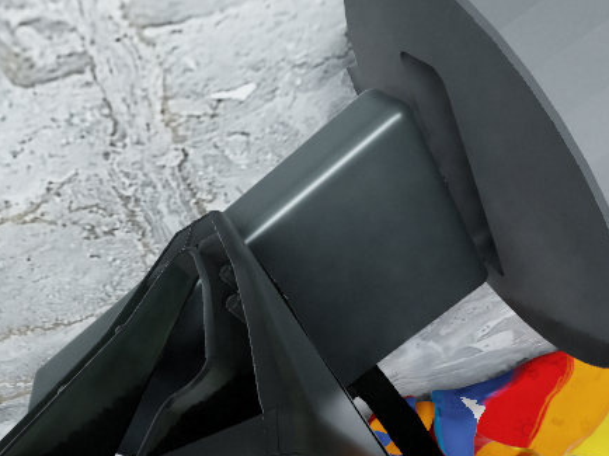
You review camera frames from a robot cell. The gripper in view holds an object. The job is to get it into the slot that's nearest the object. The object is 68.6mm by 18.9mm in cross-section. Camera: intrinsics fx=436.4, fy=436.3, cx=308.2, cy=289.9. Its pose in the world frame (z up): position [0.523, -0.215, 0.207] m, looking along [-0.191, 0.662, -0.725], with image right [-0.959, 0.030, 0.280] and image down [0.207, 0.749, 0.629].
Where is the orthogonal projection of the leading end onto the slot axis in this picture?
(446, 189)
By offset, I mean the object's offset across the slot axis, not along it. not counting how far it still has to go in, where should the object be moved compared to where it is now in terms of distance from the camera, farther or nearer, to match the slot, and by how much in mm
nearer, 5.9 mm
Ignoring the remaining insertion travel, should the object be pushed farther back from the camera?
No.
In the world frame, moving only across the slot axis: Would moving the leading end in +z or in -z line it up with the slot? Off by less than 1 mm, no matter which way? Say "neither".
+z
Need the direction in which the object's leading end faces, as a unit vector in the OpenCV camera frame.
[0.78, -0.62, -0.12]
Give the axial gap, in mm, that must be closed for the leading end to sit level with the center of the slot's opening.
3.8 mm
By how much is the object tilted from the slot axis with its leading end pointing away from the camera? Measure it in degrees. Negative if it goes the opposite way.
1
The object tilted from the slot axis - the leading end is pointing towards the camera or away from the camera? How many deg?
1 degree away
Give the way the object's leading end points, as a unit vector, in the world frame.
[-0.85, -0.52, -0.08]
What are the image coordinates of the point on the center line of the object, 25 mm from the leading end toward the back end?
(369, 249)
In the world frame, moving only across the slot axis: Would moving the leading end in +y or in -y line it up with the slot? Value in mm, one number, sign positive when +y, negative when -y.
-3.4
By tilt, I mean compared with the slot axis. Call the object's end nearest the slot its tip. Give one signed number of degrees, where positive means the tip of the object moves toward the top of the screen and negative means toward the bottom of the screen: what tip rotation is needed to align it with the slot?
-5
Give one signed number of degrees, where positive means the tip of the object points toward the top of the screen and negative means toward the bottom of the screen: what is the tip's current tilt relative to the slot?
5
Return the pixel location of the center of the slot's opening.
(459, 180)
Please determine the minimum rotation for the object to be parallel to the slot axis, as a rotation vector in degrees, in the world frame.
[-2, 4, -3]
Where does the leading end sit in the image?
(441, 191)
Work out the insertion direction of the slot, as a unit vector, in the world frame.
[-0.88, -0.48, 0.00]
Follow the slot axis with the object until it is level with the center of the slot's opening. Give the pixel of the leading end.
(454, 183)
